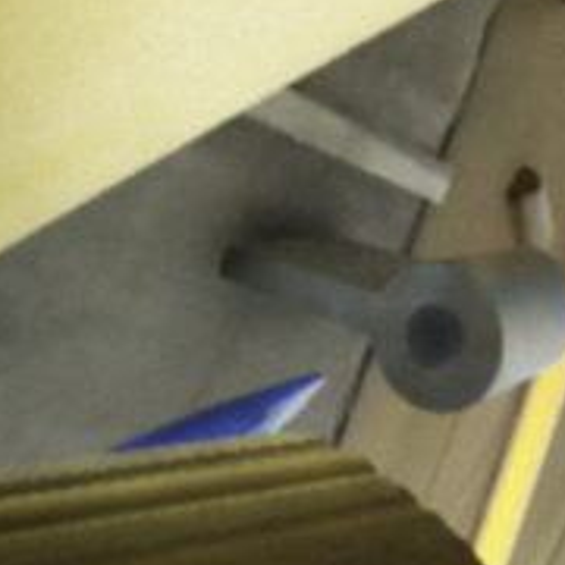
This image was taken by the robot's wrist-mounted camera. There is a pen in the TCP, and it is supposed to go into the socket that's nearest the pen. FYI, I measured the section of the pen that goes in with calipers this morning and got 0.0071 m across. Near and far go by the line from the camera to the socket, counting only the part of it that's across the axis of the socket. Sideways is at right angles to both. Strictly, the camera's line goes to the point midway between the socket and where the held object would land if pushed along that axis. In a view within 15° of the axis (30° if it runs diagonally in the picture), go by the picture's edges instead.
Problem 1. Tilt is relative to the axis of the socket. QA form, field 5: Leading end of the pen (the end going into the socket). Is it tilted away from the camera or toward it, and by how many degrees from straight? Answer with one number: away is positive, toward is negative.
-8.5°
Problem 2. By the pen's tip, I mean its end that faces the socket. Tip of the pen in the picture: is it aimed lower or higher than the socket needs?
higher
